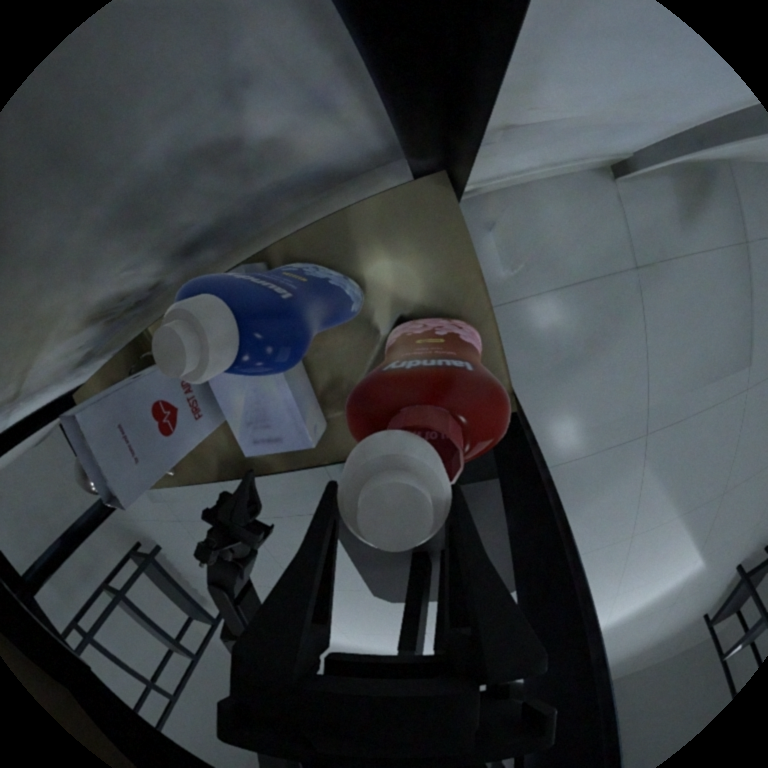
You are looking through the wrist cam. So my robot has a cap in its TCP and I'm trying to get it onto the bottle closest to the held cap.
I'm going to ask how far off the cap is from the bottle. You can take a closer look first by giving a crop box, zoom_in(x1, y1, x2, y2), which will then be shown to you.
zoom_in(270, 330, 520, 580)
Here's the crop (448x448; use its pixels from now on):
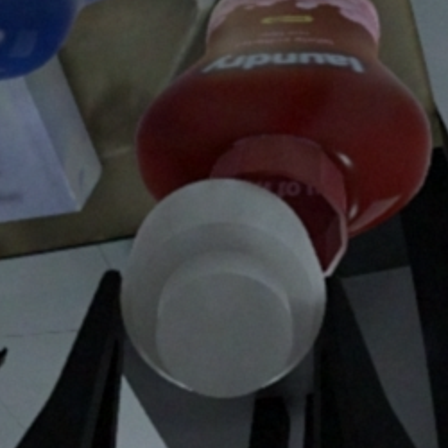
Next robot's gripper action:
Swing the cap's tail end 6° left and 19° away from the camera, pivoting on its leading end. Move the cap 10 mm right and 2 mm toward the camera. Then push it straight on.
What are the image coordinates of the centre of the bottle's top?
[270, 236]
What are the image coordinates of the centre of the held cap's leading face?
[222, 273]
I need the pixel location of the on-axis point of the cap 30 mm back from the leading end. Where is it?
[223, 331]
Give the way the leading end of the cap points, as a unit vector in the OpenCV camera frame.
[0.02, -0.08, 1.00]
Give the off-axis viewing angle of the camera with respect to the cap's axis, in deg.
22°
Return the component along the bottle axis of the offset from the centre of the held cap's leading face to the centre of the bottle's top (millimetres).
16 mm
